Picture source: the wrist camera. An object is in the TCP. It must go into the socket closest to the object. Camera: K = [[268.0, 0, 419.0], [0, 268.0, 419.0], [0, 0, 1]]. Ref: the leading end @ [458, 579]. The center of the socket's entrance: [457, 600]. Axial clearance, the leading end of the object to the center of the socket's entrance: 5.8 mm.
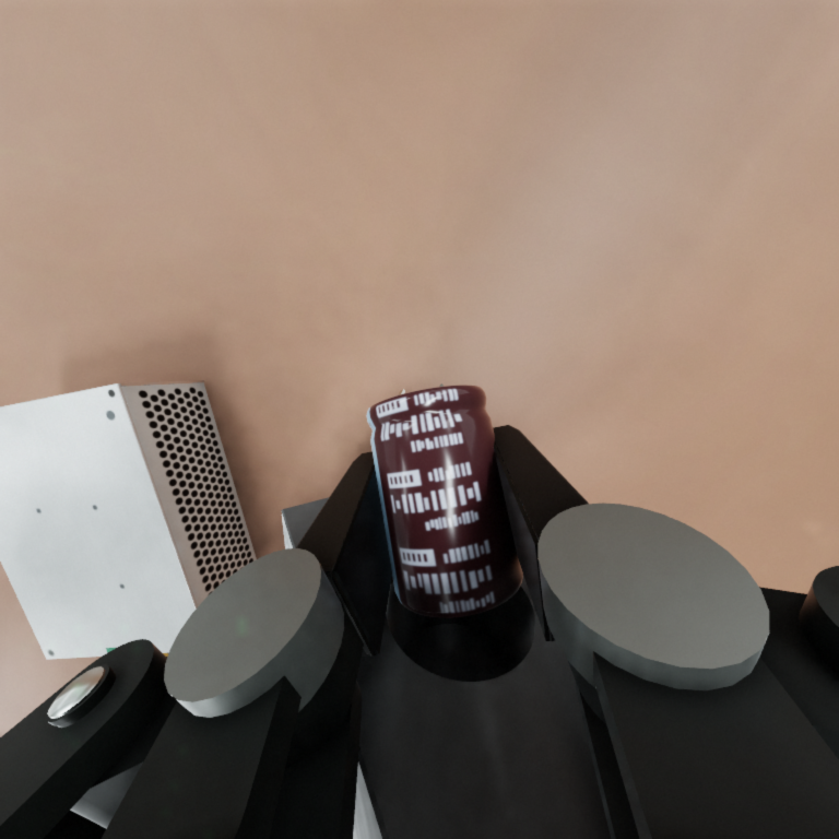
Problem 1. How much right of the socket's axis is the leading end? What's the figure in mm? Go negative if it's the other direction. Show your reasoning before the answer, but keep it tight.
Leading end at [458, 579], socket at [457, 600]
Gap along the axis ≈ 5.8 mm
Pushed straight in, it lands at [458, 599]
Its miss has a component of 0.2 px right
Scale that way ≈ 4.0 px/mm
Offset = 0.2 / 4.0 = 0.0 mm
Final answer: 0.0
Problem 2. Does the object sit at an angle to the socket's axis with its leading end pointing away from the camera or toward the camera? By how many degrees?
toward, 15 deg
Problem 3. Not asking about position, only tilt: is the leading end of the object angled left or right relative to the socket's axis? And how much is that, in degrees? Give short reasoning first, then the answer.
Leading end at [458, 579]
50 mm back along its center line: [422, 387]
If it were straight, that would be at [462, 378]
The difference has a component of 43.2 px left
At about 4.08 px/mm, that's 43.2 / 4.08 = 10.6 mm
Its back end leans asin(10.6 / 50) = 12° that way, so its leading end points right
Final answer: right, 12 deg
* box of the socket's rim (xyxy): [386, 552, 535, 681]
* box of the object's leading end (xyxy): [396, 552, 524, 621]
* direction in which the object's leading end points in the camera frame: [0.18, 0.98, -0.11]
